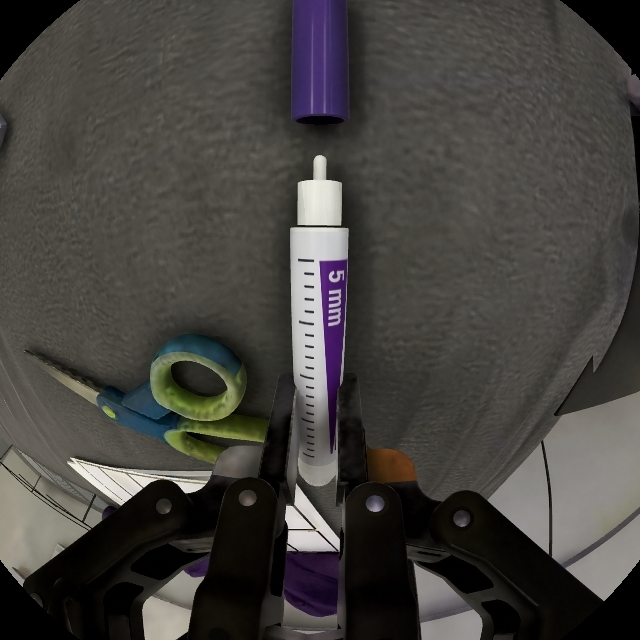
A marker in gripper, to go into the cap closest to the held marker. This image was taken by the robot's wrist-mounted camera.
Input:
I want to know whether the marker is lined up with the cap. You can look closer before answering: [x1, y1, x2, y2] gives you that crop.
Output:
[200, 20, 490, 310]
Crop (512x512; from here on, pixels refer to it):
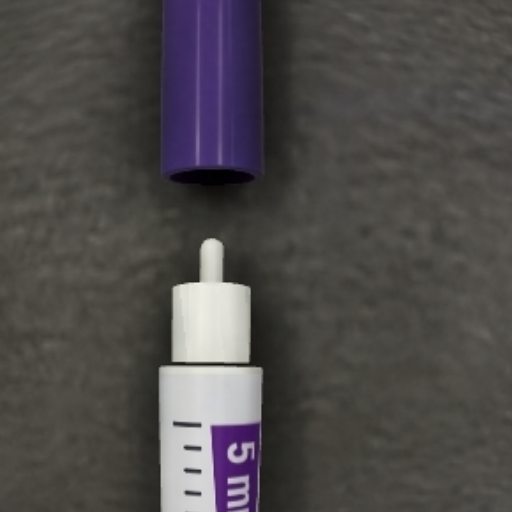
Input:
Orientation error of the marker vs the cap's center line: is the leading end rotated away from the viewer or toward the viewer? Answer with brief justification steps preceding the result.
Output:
If it were straight, the marker would be seen about 86° from end-on
It's seen about 75° from end-on
Its tail end leans 86 - 75 = 11° toward the viewer, so its leading end points away from the viewer
Final answer: Away
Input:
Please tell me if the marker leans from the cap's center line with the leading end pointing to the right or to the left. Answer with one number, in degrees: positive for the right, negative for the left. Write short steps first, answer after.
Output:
Leading end at [212, 238]
30 mm back along its center line: [210, 435]
If it were straight, that would be at [212, 427]
The difference has a component of 2.0 px to the left
At about 6.42 px/mm, that's 2.0 / 6.42 = 0.3 mm
Its tail end leans asin(0.3 / 30) = 1° that way, so its leading end points to the right
Final answer: 1
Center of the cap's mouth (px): [212, 177]
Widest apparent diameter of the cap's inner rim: 85 px
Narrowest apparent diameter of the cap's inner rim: 16 px
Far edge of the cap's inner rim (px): [212, 184]
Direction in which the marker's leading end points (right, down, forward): [0.01, -0.94, -0.33]
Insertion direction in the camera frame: [0.00, -0.87, -0.50]
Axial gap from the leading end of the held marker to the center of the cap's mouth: 10.0 mm
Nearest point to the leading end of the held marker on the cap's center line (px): [212, 239]
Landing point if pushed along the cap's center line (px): [211, 175]
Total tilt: 11 deg
